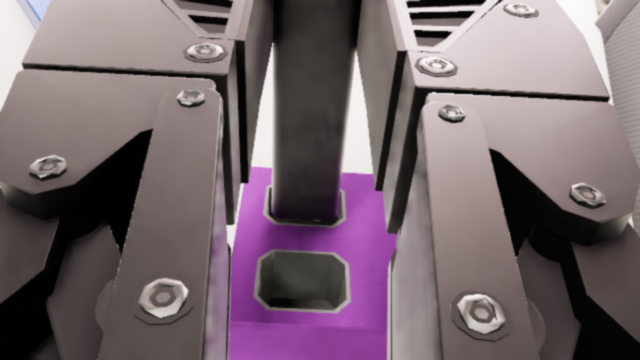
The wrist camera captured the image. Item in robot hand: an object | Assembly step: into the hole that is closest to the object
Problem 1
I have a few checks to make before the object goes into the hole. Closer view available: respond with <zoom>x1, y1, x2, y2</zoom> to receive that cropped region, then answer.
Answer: <zoom>120, 0, 480, 360</zoom>
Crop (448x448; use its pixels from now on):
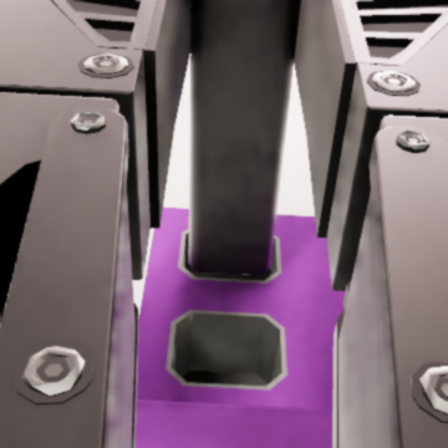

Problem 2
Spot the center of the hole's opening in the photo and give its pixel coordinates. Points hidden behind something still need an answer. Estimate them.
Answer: (230, 252)

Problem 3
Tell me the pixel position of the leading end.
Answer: (229, 260)

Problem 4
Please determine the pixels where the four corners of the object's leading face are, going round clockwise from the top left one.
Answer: (197, 241), (262, 244), (263, 279), (194, 276)

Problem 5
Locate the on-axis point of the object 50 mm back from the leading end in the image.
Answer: (240, 78)

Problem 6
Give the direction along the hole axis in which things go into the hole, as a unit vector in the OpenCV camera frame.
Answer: [-0.08, 0.77, 0.63]

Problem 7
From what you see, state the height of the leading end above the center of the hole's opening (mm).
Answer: 1 mm

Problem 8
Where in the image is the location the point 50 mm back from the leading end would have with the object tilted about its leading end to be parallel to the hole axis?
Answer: (245, 79)

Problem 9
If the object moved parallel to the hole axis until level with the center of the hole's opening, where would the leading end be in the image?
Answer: (229, 264)

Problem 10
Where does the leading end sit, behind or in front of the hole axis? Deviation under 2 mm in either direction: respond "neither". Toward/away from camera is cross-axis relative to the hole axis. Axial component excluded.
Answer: In front

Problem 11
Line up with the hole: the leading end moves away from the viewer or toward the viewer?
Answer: Away

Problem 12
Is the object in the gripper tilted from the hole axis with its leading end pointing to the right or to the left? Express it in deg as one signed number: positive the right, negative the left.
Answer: 1

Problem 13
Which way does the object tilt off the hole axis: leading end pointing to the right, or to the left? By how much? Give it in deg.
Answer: Right, 1 deg
